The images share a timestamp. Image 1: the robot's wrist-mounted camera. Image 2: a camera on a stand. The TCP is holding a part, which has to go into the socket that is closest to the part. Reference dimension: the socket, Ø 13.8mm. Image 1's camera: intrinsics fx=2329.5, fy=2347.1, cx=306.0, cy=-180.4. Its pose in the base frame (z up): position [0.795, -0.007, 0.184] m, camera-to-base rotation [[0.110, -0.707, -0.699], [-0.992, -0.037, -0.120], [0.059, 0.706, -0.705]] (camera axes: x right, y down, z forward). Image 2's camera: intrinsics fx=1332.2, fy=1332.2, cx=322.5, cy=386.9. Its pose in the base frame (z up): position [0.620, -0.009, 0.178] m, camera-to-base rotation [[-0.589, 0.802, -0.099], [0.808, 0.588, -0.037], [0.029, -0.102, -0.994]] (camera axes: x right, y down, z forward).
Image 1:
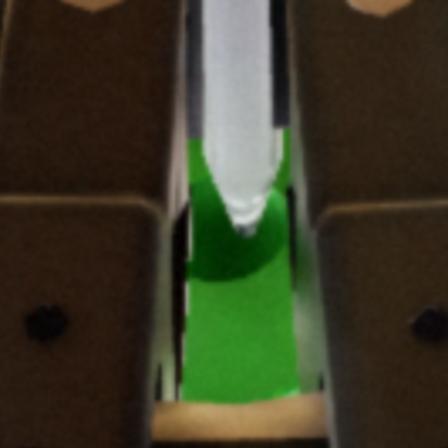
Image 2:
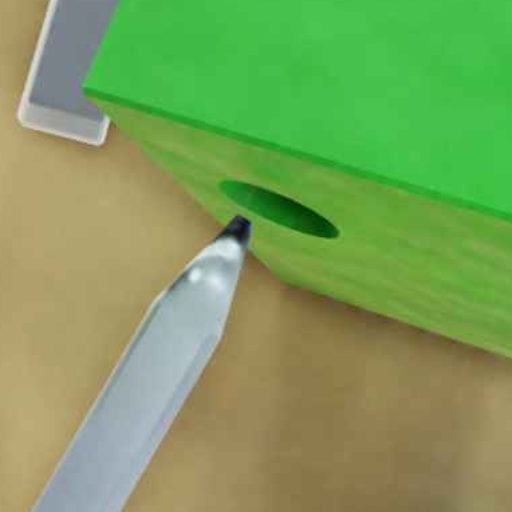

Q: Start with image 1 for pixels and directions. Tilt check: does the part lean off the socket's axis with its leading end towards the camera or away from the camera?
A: towards

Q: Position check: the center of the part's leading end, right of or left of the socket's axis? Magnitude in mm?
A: 2.0 mm right

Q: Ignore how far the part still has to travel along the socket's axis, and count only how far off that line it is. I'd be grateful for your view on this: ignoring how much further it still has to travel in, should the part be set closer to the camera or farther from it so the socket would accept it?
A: farther

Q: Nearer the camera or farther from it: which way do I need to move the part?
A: Farther from it.

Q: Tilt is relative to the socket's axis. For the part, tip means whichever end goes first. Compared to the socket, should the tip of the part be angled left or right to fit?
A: Right.

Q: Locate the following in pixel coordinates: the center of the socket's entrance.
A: [225, 226]

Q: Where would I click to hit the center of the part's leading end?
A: [246, 228]

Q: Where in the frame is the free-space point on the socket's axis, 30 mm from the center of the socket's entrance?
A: [176, 45]

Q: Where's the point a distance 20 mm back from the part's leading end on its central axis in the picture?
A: [240, 96]

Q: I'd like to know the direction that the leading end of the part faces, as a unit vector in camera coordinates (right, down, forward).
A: [0.01, 0.75, 0.66]

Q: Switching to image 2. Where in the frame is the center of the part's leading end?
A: [245, 219]

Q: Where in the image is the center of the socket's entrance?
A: [278, 209]

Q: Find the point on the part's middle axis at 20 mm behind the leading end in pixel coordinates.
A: [148, 388]

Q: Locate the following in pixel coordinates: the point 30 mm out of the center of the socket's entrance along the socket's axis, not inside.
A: [166, 475]

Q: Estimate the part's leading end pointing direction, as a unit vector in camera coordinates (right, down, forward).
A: [0.49, -0.87, 0.03]

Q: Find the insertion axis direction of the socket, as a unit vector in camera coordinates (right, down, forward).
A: [0.38, -0.92, 0.10]

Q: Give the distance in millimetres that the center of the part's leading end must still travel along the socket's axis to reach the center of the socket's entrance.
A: 2.8 mm

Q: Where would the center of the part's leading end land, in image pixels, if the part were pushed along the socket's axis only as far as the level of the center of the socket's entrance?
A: [255, 194]

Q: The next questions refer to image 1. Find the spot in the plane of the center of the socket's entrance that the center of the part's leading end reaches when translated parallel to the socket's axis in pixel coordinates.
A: [250, 244]
